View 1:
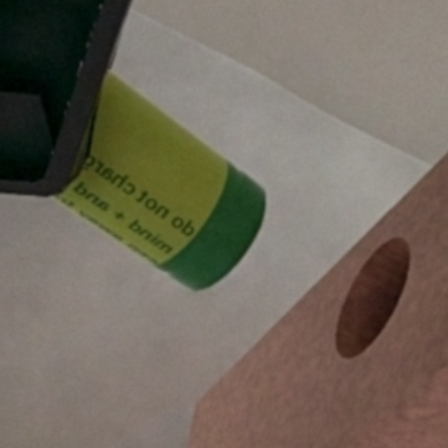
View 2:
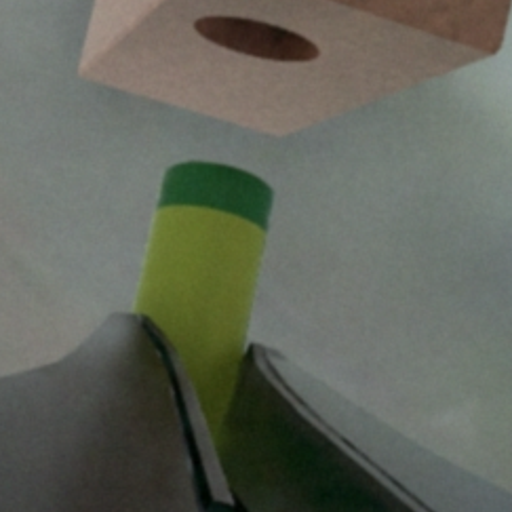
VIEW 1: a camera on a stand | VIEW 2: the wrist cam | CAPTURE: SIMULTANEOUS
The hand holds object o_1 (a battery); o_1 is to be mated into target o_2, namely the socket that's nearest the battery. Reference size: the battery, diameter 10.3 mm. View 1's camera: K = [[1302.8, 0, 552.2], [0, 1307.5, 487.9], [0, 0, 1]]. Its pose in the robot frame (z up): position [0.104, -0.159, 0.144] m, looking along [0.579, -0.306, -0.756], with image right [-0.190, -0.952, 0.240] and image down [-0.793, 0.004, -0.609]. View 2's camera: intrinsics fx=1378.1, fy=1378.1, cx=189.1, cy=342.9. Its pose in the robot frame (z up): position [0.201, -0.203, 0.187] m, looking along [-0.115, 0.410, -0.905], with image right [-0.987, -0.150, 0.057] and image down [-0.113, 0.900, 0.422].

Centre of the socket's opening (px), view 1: (371, 297)
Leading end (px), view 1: (239, 247)
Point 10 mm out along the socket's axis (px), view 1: (268, 243)
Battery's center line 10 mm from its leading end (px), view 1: (135, 174)
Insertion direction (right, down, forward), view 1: [0.77, 0.36, 0.53]
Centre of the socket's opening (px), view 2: (256, 39)
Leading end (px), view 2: (222, 170)
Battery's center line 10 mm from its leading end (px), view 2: (199, 276)
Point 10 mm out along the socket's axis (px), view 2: (230, 149)
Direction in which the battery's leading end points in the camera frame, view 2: [0.20, -0.95, 0.22]
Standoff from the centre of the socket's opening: 11.7 mm
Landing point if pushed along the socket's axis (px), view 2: (252, 44)
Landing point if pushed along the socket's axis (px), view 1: (360, 310)
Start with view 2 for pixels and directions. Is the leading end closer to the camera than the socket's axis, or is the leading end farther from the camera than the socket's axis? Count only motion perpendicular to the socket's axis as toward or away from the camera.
Farther
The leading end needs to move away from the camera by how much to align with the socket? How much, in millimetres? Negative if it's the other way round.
-1.8
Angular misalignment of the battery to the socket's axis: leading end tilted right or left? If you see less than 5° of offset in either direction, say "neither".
neither
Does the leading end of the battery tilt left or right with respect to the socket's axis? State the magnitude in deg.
1° left
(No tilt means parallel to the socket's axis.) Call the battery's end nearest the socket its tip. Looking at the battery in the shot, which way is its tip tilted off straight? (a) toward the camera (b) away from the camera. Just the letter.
b
